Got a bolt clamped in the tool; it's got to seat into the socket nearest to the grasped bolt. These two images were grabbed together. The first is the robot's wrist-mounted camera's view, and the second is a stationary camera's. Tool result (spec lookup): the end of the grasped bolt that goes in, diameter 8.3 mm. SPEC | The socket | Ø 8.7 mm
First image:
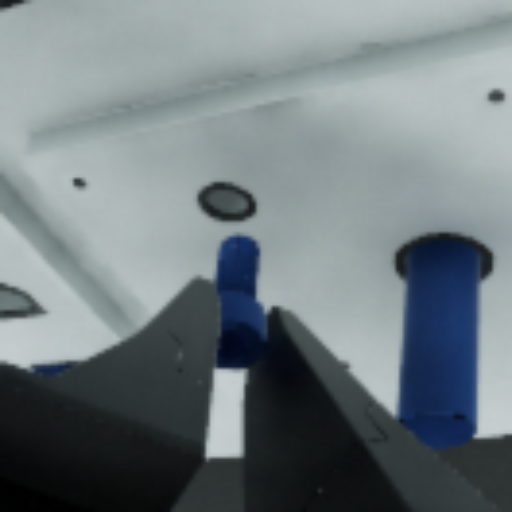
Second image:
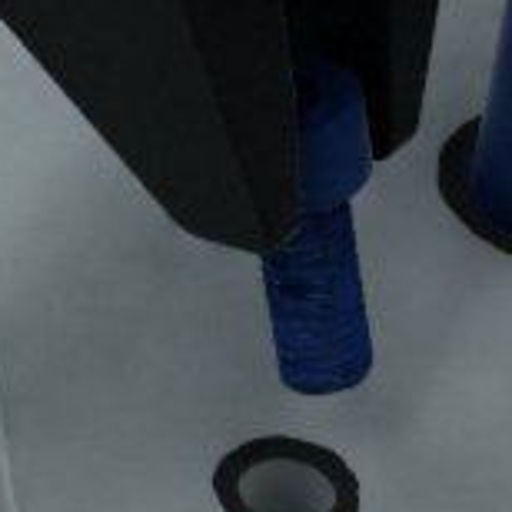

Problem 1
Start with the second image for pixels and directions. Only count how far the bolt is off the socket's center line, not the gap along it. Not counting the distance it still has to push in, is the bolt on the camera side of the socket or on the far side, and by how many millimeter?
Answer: On the far side, 4.3 mm.

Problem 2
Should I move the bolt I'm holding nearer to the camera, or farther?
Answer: I should move it nearer.

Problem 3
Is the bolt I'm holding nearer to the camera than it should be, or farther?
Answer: It's farther than it should be.

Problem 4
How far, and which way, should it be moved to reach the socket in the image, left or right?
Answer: 1.5 mm left

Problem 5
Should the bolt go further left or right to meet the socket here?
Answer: left

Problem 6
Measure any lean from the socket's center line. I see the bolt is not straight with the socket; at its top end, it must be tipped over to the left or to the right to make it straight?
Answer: It must be tipped to the right.

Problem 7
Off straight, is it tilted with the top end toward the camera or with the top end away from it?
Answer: Top away

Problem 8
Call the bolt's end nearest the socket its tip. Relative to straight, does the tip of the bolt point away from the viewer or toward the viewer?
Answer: toward
